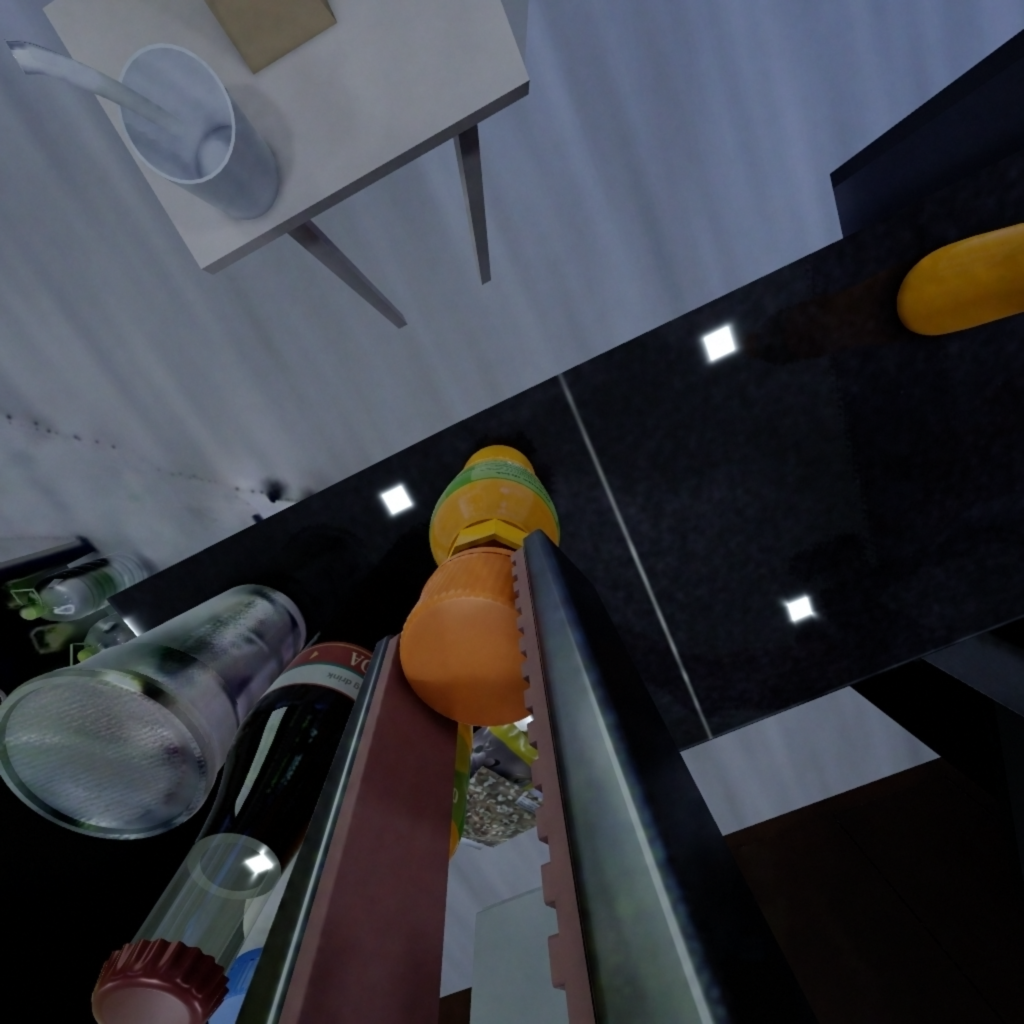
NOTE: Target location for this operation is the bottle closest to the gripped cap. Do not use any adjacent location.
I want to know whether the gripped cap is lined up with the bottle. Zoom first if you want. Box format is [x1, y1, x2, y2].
[360, 480, 630, 750]
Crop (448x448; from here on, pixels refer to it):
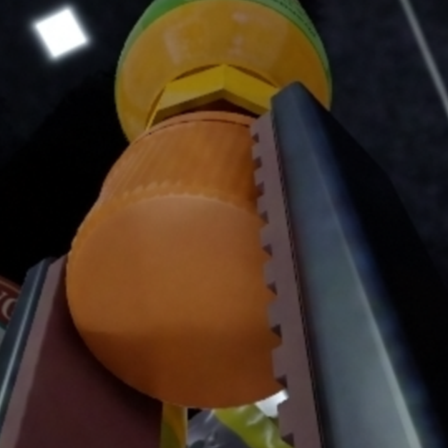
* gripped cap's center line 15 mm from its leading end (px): (196, 293)
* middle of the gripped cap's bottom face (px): (220, 220)
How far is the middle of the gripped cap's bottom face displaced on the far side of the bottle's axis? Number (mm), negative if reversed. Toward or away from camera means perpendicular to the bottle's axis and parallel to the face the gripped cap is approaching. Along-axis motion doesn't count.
1.8
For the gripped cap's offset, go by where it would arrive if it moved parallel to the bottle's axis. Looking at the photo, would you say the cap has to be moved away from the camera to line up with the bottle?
No
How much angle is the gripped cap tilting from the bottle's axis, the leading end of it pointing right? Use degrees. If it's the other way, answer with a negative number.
8
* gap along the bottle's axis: 11.3 mm
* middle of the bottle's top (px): (218, 172)
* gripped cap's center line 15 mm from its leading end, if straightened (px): (216, 289)
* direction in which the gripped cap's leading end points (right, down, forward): [0.12, -0.29, 0.95]
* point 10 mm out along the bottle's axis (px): (216, 204)
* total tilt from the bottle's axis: 9 degrees
